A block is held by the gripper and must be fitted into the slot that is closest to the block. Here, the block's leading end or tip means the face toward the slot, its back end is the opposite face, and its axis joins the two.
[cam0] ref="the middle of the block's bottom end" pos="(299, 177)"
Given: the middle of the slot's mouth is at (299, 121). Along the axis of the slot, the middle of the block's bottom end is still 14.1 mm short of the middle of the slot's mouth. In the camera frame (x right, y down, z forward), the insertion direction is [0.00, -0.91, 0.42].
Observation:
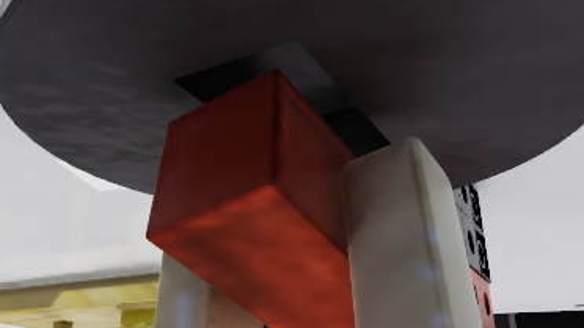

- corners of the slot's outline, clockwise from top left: (170, 79), (296, 40), (401, 154), (301, 174)
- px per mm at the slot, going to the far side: 1.9
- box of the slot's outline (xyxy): [170, 40, 401, 174]
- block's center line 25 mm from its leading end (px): (299, 273)
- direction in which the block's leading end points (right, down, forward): [0.04, -0.73, 0.68]
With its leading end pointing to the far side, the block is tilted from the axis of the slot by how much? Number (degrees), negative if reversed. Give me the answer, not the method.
18
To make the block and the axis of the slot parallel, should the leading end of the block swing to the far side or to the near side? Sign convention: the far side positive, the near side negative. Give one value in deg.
-18
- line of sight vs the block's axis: 50°
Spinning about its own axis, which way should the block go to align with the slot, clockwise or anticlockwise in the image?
It should go clockwise.
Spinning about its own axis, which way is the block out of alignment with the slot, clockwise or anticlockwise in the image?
It's out anticlockwise.
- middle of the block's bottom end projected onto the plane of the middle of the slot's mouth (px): (298, 121)
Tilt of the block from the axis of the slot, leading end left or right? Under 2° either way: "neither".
neither
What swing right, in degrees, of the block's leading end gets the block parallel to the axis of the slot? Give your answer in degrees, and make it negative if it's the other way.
-1
